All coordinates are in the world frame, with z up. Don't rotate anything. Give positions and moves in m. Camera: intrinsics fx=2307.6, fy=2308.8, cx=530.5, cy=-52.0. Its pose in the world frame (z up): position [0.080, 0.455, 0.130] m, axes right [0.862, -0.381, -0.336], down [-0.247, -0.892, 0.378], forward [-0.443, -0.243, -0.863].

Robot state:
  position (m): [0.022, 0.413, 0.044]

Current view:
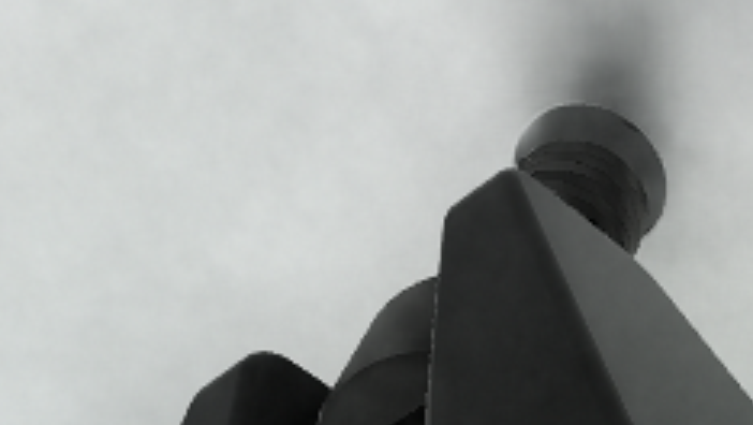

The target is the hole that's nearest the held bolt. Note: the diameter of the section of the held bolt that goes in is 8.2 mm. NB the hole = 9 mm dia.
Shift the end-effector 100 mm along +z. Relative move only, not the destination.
[0.000, 0.000, 0.100]
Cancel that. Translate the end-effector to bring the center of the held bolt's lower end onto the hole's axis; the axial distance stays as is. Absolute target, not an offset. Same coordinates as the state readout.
[0.022, 0.413, 0.044]
